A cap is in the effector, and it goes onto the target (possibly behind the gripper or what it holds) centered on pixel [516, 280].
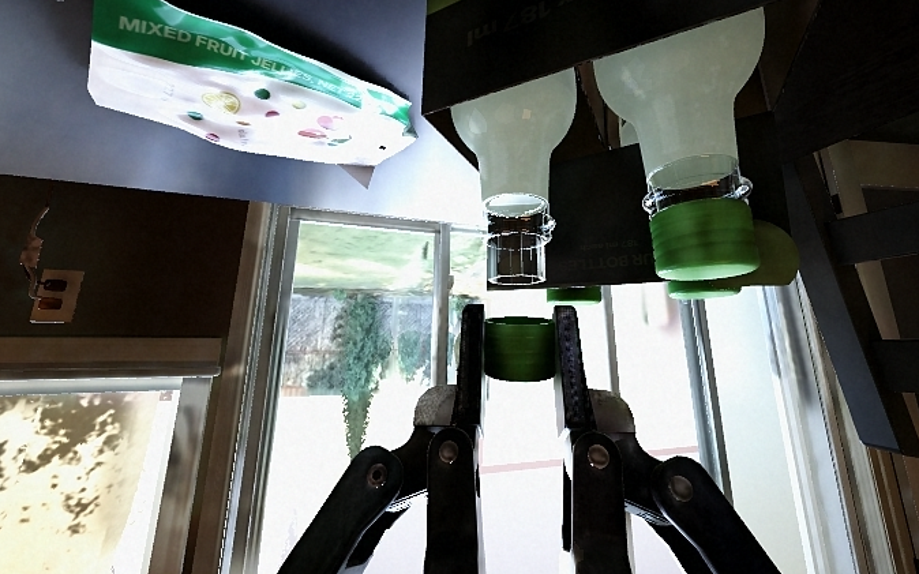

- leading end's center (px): (519, 320)
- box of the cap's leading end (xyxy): [481, 316, 557, 325]
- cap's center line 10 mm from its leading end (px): (519, 350)
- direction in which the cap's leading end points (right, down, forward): [0.00, -1.00, 0.06]
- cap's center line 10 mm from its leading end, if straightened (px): (520, 350)
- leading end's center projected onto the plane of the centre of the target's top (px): (518, 280)
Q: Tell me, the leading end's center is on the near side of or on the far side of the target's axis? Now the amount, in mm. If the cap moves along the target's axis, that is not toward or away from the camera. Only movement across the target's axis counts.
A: Hard to tell from this view: probably between 3 mm to the near side and 8 mm to the far side. A closer look or another angle would help.
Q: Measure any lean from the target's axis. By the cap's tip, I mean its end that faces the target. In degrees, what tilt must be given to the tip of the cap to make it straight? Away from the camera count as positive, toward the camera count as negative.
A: +11°
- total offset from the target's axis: 1 mm
